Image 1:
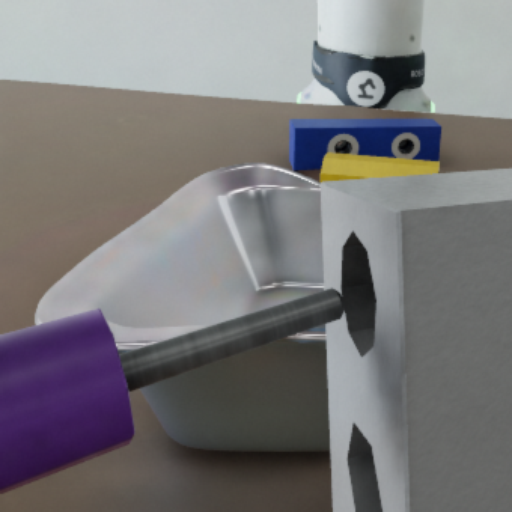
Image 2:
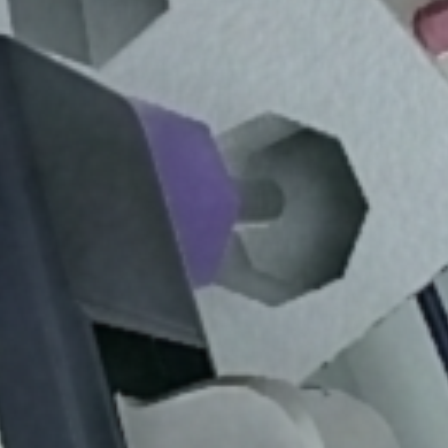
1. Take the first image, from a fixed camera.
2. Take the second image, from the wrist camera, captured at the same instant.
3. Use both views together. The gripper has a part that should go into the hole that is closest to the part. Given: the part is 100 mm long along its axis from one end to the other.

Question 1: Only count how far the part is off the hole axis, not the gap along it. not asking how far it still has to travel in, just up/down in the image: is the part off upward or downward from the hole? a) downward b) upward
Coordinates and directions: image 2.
b
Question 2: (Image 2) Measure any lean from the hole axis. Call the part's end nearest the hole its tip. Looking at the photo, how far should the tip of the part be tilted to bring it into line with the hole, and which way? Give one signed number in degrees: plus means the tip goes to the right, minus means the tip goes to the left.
-11°
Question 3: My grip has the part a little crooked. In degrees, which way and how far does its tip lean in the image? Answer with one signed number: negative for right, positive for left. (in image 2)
-11°
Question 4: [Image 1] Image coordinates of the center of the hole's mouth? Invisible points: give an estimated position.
(357, 293)
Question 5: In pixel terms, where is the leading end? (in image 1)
(339, 302)
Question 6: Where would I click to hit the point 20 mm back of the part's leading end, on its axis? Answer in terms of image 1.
(226, 339)
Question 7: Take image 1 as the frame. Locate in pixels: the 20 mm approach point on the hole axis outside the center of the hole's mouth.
(242, 312)
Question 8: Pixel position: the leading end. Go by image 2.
(263, 201)
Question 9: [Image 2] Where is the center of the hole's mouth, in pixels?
(271, 209)
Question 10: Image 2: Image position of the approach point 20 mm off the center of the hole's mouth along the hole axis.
(246, 209)
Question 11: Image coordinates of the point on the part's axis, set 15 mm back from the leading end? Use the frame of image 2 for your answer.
(218, 203)
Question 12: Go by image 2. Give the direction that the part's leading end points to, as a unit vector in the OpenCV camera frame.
[0.52, -0.05, 0.85]
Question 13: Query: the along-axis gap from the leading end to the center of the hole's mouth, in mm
3.4
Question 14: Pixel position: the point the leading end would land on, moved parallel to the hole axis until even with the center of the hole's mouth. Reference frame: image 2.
(267, 201)
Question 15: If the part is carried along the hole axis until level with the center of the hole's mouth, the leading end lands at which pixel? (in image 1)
(357, 299)
